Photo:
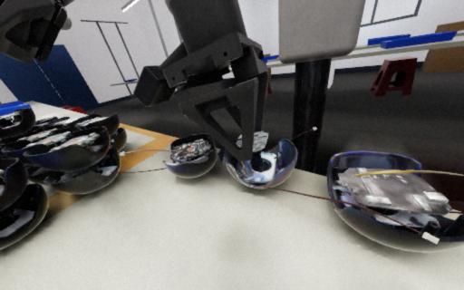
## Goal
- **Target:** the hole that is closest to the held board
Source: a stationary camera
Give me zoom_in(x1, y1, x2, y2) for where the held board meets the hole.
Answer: zoom_in(210, 110, 310, 210)
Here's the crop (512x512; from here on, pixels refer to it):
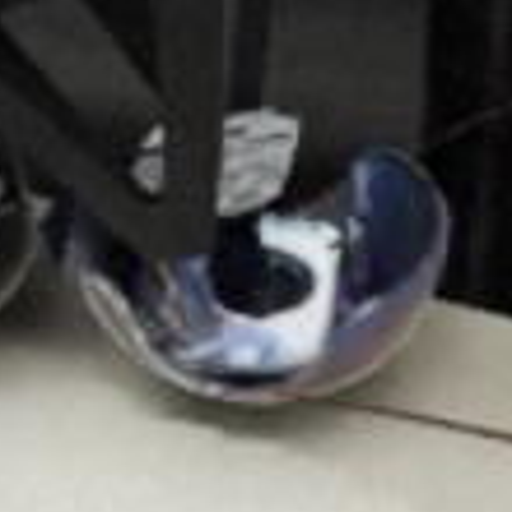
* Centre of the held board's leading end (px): (242, 279)
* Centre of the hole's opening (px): (257, 284)
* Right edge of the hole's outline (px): (306, 281)
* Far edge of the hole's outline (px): (254, 256)
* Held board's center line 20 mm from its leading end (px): (222, 208)
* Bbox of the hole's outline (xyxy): [209, 256, 307, 315]
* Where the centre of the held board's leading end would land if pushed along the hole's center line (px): (243, 295)
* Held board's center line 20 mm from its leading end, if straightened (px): (235, 210)

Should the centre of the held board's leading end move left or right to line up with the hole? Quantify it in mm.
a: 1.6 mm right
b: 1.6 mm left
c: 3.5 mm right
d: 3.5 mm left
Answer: c

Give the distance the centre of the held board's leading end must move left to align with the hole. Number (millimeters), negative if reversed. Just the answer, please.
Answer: -3.5

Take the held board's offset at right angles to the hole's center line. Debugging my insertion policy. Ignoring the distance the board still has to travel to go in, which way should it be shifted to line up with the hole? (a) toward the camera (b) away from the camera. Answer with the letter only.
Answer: b

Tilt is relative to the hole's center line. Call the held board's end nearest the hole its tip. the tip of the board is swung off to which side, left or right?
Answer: right
